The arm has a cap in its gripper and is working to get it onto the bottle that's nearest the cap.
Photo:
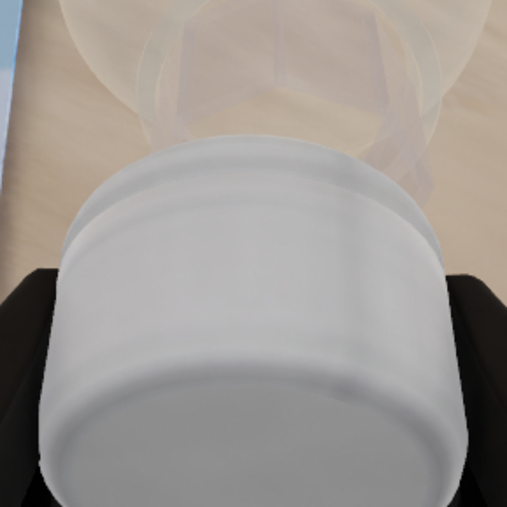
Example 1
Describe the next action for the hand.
Tilt the cap's rear end 11 deg toward the camera, pivoting on its leading end. Move the cap 3.5 mm right and 1.7 mm away from the camera. Then guide it straight on.
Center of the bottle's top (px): x=288, y=193
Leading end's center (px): x=251, y=247
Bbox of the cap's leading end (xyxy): [73, 122, 432, 351]
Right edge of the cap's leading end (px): x=432, y=247
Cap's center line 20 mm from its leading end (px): x=249, y=463
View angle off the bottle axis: 39 deg
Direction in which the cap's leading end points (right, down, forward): [0.04, -0.63, 0.78]
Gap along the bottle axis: 9.3 mm
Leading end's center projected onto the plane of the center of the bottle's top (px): x=251, y=180
